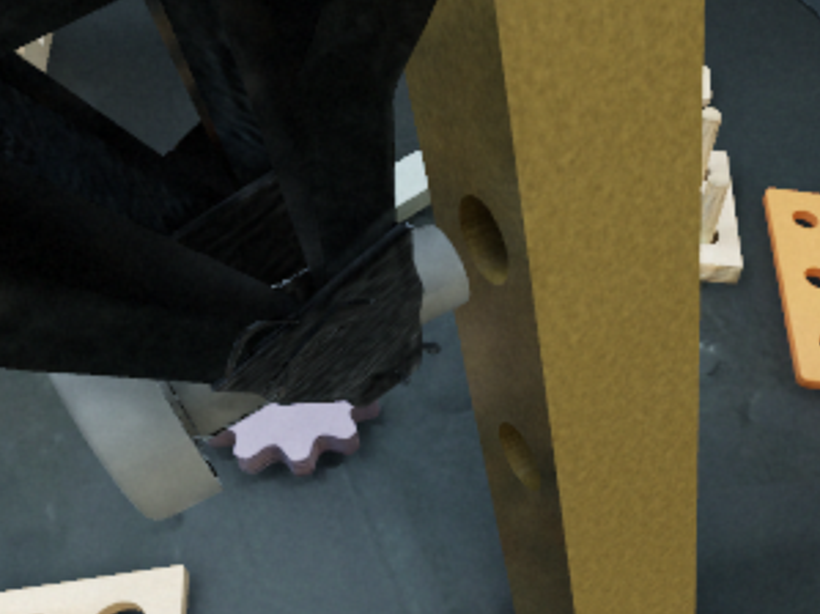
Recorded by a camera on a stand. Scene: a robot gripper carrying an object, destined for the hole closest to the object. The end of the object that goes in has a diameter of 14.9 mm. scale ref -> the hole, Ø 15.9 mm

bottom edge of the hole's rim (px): (500, 284)
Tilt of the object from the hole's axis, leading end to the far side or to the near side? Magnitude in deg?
near side, 2°
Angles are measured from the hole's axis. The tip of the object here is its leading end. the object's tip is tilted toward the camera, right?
yes
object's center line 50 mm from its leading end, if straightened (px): (123, 386)
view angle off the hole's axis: 67°
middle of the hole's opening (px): (483, 240)
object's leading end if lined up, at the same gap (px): (441, 256)
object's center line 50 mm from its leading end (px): (135, 404)
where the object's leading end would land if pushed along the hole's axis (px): (490, 248)
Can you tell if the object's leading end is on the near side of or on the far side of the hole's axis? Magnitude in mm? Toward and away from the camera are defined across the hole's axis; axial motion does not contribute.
near side, 2 mm
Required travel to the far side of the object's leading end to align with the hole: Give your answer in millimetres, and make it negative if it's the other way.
2
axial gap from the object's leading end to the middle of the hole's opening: 8 mm
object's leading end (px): (448, 263)
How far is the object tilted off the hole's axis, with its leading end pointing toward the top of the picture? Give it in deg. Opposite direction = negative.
3
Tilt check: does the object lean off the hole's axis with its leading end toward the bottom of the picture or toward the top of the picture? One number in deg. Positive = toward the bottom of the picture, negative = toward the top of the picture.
-3
